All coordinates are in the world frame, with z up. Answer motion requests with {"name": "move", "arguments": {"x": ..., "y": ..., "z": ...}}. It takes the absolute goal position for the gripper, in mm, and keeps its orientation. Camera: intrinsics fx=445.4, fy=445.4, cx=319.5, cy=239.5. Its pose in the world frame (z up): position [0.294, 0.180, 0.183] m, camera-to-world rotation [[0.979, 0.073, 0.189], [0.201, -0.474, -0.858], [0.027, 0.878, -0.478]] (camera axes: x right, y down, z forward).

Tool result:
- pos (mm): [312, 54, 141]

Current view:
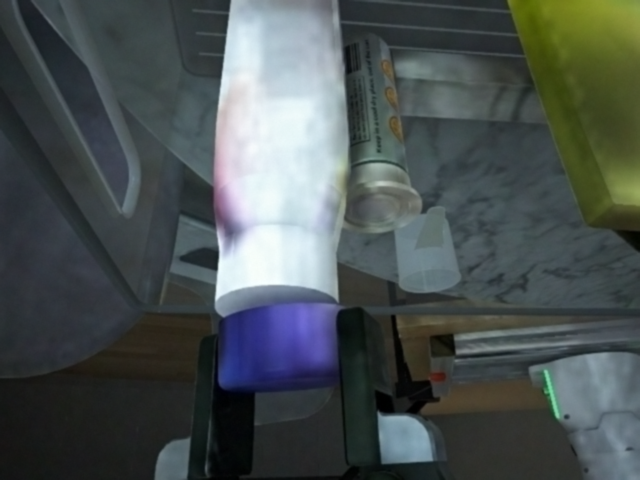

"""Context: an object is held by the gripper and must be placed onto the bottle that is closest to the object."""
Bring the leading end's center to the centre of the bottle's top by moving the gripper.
{"name": "move", "arguments": {"x": 309, "y": 54, "z": 138}}
